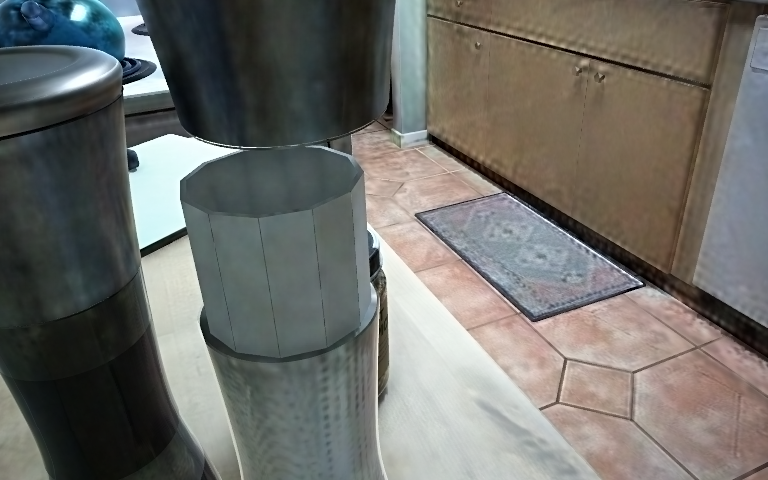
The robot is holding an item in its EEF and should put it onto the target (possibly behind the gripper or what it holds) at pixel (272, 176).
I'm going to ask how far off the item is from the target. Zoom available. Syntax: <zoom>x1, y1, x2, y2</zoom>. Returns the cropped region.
<zoom>100, 0, 460, 360</zoom>
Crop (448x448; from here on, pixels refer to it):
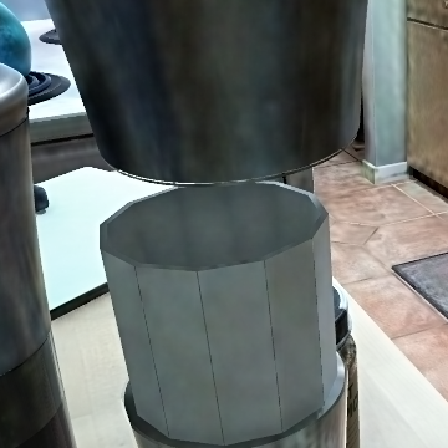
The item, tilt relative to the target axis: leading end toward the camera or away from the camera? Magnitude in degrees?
4° away
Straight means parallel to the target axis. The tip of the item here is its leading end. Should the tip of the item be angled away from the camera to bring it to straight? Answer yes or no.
no
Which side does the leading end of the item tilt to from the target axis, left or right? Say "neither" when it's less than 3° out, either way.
neither
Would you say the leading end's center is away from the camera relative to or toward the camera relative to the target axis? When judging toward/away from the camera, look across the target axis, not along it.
Away
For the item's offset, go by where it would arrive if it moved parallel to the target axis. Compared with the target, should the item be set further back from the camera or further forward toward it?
Further forward
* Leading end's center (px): [232, 132]
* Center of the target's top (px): [214, 219]
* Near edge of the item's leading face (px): [241, 185]
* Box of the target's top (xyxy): [98, 179, 326, 270]
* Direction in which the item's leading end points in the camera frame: [0.04, 0.83, 0.56]
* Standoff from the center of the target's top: 0.0141 m
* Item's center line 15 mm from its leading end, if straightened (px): [222, 50]
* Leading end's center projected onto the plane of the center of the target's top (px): [240, 202]
